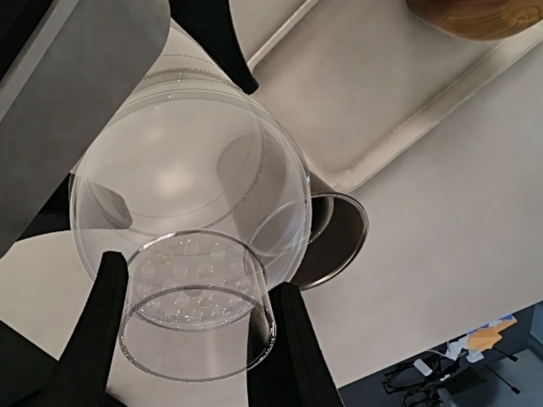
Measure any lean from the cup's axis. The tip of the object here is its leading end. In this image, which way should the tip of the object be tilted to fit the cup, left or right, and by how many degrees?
Left, 10 degrees
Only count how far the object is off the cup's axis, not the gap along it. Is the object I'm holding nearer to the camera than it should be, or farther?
It's nearer than it should be.
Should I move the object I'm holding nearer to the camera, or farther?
I should move it farther.
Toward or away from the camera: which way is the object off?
Toward the camera
